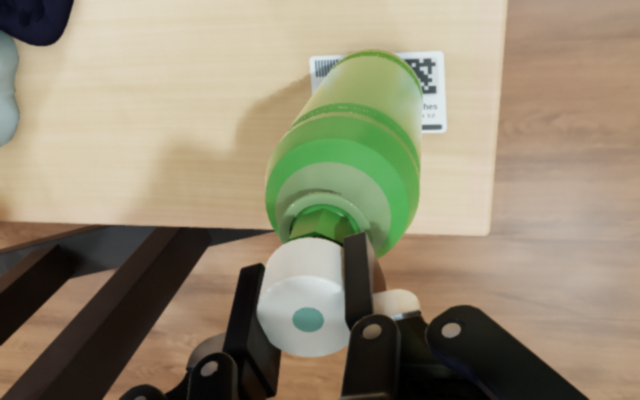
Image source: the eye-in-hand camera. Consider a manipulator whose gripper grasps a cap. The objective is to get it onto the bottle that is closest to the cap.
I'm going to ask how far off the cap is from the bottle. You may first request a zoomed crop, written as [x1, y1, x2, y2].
[250, 200, 410, 360]
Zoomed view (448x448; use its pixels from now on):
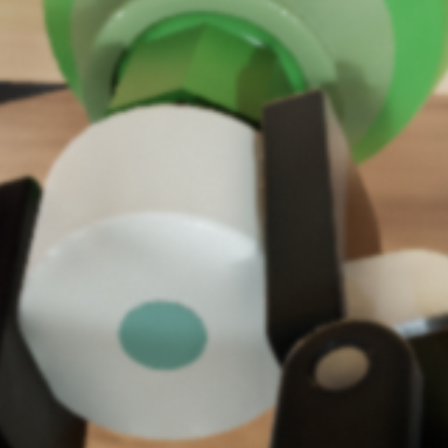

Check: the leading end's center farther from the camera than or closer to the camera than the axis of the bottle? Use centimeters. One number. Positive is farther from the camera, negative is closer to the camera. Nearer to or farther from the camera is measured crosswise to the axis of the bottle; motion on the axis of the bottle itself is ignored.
+0.03

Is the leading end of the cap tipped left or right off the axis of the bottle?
Left

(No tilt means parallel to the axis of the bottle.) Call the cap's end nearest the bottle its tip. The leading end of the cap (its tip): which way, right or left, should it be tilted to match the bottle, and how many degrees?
Right, 8°
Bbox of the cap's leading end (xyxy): [42, 101, 306, 315]
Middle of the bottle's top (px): (184, 181)
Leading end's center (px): (174, 212)
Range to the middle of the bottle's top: 18.0 cm
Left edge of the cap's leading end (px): (45, 180)
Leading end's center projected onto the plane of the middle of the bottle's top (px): (184, 183)
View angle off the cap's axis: 37°
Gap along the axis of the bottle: 0.61 cm
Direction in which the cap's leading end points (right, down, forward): [0.05, -0.48, 0.87]
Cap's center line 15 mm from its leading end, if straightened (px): (147, 292)
